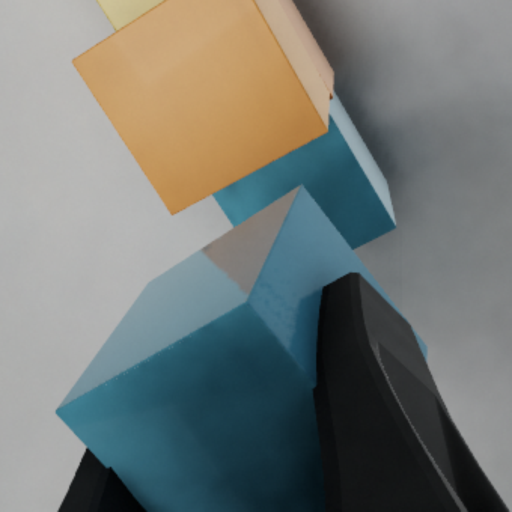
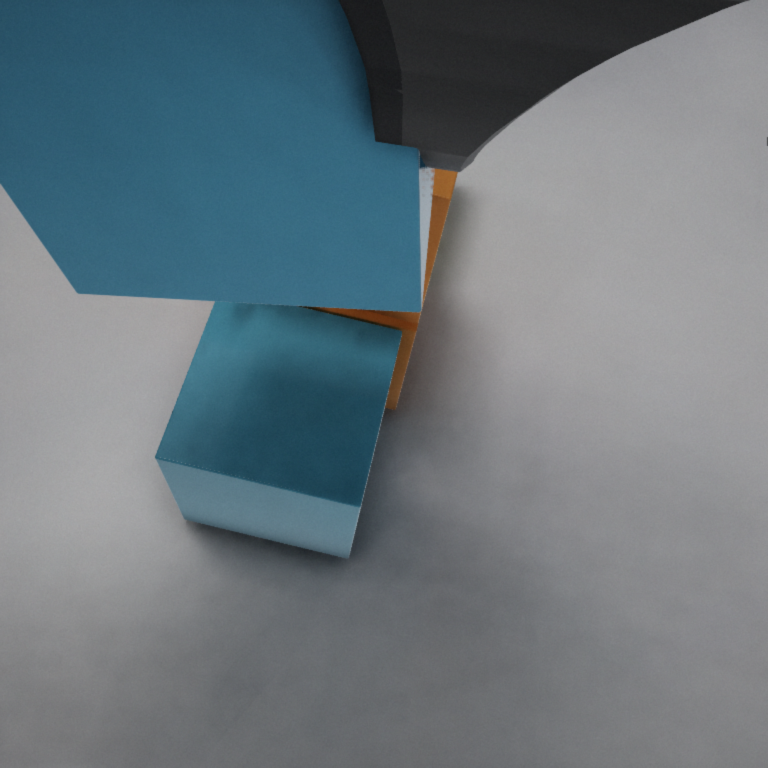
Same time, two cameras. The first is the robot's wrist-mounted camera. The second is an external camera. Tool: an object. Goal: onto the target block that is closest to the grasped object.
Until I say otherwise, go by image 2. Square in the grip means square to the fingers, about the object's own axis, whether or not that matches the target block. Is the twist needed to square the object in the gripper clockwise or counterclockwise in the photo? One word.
clockwise

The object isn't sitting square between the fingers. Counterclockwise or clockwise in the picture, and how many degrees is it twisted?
Counterclockwise, 5.5°

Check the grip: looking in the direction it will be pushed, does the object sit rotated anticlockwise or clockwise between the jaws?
It sits rotated anticlockwise between the jaws.

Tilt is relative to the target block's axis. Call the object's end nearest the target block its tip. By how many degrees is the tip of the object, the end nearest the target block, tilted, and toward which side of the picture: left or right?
8.5° to the right

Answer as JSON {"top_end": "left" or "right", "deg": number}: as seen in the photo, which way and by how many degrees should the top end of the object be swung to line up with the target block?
{"top_end": "right", "deg": 8.5}

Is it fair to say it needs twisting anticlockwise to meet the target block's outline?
No

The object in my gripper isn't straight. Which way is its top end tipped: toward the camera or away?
Away from the camera.

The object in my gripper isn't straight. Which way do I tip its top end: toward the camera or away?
Toward the camera.
